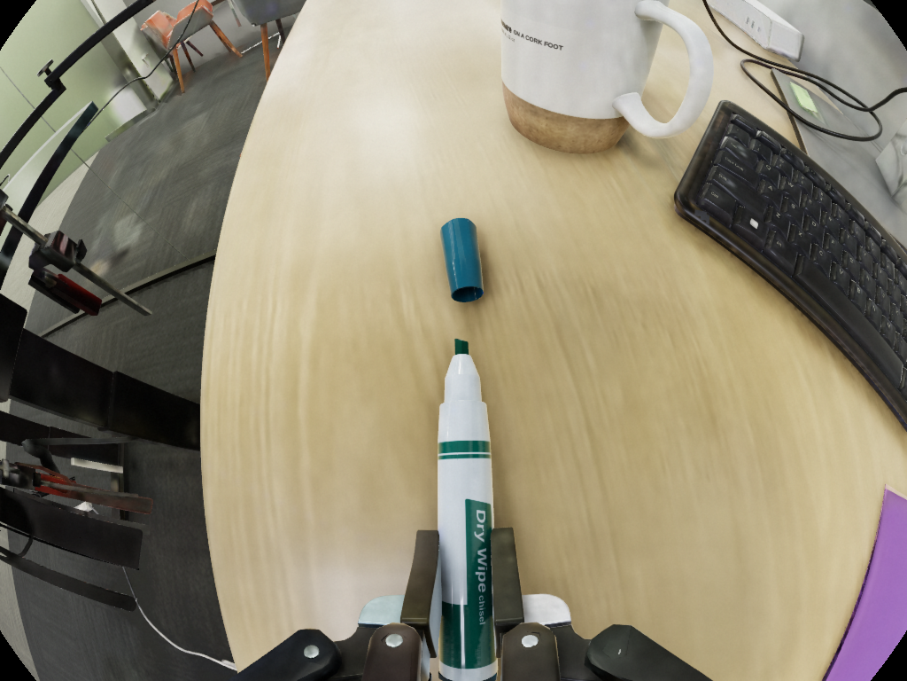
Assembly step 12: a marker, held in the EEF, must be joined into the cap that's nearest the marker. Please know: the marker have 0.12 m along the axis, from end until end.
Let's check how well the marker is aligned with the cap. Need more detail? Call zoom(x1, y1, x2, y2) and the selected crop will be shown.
zoom(340, 190, 560, 410)
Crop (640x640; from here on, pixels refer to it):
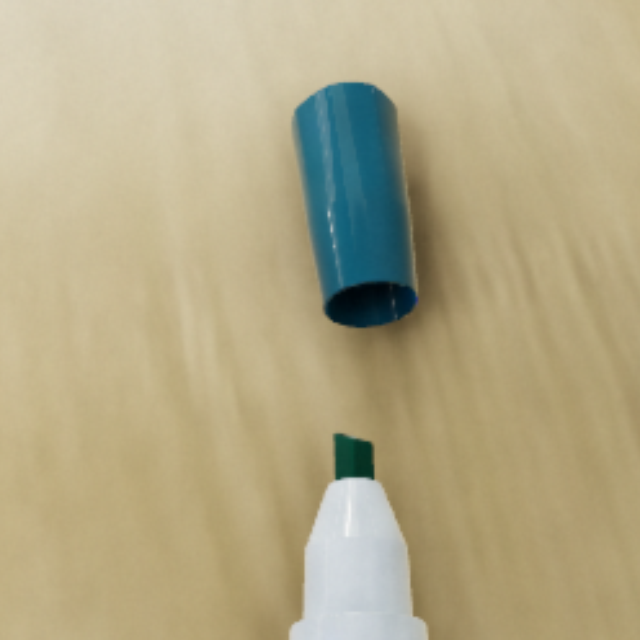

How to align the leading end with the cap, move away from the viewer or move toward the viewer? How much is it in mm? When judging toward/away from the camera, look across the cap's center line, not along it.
Away, 15.3 mm

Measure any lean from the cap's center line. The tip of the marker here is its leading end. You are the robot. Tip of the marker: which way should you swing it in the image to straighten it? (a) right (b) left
b

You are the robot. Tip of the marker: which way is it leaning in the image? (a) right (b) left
a
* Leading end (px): (349, 430)
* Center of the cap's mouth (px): (370, 305)
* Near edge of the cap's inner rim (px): (368, 282)
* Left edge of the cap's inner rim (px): (326, 311)
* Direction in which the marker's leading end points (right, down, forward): [-0.02, -0.93, 0.37]
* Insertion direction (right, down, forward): [-0.11, -0.92, 0.38]
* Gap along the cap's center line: 25.3 mm
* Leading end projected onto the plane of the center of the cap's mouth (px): (327, 254)
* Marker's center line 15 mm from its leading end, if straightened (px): (363, 547)
